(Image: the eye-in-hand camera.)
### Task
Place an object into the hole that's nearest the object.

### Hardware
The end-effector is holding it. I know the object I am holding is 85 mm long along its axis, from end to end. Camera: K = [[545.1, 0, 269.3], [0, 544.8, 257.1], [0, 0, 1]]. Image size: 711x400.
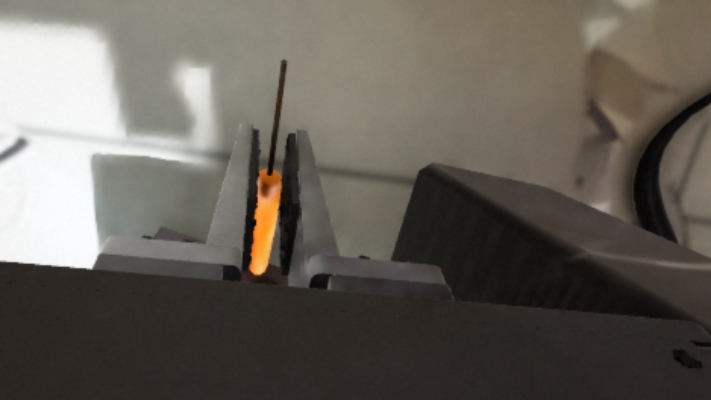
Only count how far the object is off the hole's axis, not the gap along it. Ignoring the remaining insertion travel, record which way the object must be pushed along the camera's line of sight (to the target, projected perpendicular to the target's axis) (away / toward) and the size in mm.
Toward, 7.8 mm
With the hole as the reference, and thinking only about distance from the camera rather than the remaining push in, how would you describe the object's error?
Further from the camera than the target
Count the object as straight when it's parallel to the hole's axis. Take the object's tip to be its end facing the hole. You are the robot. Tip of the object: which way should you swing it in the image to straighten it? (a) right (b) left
b
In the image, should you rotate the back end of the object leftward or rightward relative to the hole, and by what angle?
Rightward, 4.3°
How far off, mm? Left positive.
5.3 mm
